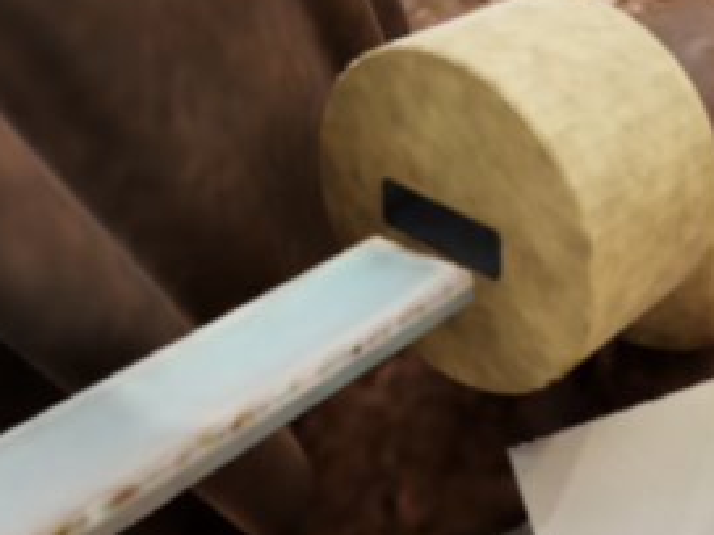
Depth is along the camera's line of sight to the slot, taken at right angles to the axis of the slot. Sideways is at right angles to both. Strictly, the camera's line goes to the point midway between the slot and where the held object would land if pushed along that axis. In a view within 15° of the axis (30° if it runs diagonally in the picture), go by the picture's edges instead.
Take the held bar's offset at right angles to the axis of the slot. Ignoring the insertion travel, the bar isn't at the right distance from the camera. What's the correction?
Move it farther from the camera.
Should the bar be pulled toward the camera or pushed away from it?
pushed
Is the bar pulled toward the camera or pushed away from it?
pulled
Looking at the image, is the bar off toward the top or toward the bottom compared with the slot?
It's off toward the bottom of the image.
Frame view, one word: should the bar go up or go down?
up
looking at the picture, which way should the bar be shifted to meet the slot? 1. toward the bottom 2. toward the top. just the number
2
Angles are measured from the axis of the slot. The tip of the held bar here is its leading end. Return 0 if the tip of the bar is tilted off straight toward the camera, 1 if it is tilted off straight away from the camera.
1
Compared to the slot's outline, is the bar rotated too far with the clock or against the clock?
against
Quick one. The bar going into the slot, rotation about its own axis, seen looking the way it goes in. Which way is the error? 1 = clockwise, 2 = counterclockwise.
2
